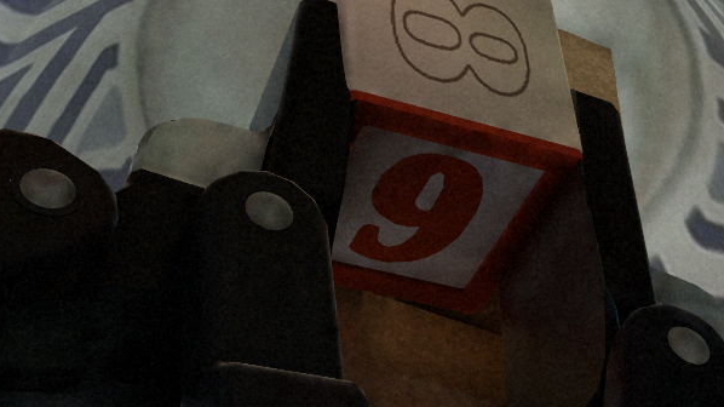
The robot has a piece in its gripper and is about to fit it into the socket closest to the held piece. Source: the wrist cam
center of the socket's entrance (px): [473, 303]
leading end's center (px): [365, 201]
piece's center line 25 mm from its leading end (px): [446, 63]
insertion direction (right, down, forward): [-0.42, 0.75, 0.51]
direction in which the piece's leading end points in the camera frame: [-0.42, 0.70, 0.58]
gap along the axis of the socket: 4.1 mm
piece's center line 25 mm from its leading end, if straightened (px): [446, 52]
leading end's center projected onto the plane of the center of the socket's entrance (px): [353, 224]
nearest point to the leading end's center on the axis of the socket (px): [487, 282]

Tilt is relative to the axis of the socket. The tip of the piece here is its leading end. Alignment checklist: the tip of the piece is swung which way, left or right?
left

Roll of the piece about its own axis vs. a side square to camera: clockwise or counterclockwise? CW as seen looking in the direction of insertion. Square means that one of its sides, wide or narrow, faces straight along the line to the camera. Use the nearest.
counterclockwise

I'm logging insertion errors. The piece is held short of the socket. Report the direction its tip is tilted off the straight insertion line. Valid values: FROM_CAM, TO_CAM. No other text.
FROM_CAM

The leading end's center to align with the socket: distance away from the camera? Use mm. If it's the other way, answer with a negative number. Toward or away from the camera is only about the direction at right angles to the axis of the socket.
-1.4

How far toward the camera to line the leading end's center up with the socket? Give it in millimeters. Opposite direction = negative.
1.4

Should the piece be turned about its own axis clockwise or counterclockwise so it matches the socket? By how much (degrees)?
clockwise, 8 degrees

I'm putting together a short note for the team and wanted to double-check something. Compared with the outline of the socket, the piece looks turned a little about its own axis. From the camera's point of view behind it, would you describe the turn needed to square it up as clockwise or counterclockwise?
Clockwise

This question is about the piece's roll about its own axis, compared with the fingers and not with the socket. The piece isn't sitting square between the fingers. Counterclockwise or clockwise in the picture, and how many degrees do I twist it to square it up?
Clockwise, 8°
